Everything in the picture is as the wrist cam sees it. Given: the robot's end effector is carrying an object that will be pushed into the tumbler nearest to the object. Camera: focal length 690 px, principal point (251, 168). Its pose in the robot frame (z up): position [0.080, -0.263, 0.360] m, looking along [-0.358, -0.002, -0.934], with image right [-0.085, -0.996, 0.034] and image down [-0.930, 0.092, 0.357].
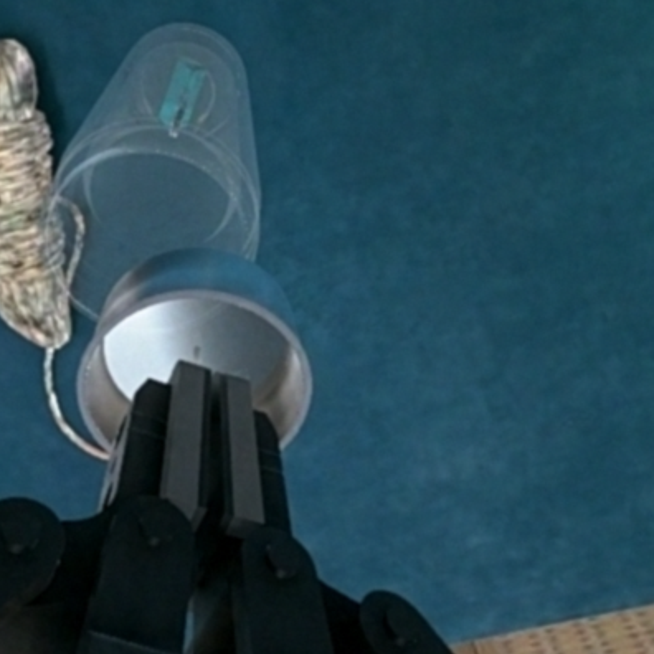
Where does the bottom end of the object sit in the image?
(197, 333)

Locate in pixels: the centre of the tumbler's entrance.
(148, 244)

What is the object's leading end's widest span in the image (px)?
195

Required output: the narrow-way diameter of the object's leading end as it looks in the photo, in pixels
164

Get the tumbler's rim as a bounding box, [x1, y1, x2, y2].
[50, 154, 243, 325]

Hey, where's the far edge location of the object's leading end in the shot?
(185, 411)

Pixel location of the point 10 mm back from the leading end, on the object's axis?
(196, 359)

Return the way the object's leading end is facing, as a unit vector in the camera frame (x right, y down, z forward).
[-0.05, -0.36, 0.93]

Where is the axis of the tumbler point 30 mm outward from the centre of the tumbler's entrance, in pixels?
(135, 301)

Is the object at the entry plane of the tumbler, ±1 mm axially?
No

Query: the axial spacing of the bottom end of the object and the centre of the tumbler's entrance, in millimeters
32

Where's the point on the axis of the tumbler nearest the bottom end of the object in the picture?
(134, 305)

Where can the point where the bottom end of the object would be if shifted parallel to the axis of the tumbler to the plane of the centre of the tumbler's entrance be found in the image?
(202, 269)

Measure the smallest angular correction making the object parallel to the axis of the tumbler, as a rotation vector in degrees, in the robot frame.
[-1, 0, 0]

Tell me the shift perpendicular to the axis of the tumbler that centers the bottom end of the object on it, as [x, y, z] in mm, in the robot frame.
[9.6, 14.1, 0.0]

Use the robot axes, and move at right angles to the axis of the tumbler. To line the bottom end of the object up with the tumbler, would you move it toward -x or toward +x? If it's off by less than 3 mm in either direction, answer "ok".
+x

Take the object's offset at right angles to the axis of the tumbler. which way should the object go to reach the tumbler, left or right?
left

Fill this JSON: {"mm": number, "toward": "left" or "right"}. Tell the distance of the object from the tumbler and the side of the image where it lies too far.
{"mm": 16, "toward": "right"}

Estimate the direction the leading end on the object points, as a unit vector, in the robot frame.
[0.01, 0.01, -1.00]

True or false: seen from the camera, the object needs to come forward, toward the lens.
True

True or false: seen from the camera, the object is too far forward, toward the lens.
False

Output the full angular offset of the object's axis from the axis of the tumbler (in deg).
1
